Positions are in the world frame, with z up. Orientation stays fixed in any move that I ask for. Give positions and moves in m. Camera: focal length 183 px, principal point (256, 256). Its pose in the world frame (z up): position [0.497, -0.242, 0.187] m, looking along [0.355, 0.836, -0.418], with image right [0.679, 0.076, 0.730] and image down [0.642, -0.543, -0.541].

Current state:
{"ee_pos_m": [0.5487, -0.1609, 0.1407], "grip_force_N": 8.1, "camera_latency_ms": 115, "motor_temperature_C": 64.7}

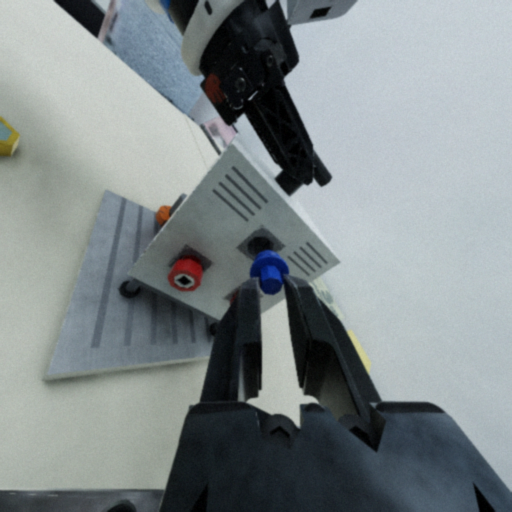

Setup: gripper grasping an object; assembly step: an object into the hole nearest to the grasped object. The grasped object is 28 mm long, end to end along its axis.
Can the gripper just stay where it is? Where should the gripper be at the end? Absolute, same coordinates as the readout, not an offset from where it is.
[0.5487, -0.1609, 0.1407]
